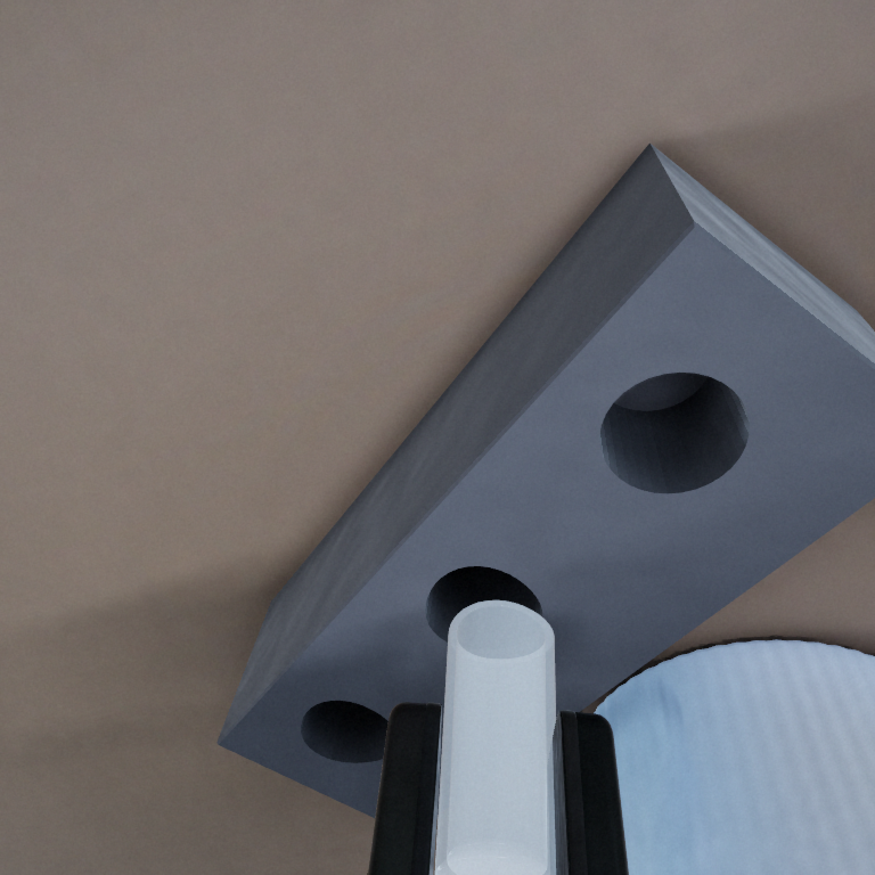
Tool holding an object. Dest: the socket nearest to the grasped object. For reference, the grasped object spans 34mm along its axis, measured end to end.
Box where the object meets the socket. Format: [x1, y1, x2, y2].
[270, 455, 690, 875]
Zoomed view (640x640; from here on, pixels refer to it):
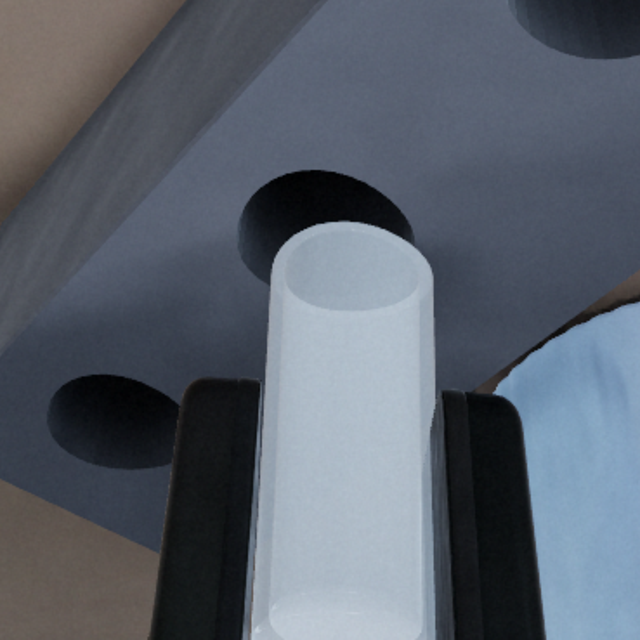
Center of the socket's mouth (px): (323, 238)
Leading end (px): (350, 272)
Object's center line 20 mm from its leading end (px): (346, 469)
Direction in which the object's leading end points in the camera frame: [0.08, -0.64, 0.76]
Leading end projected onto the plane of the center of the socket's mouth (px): (350, 257)
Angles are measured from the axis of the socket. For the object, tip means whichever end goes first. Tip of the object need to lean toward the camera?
No
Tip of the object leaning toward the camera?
Yes
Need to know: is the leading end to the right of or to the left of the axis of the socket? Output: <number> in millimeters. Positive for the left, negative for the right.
-2.8
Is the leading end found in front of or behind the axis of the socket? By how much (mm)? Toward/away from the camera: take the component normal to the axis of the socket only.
2.4 mm behind
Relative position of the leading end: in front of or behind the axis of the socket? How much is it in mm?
2.4 mm behind
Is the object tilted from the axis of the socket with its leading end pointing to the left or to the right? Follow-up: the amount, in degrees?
1° left
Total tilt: 7°
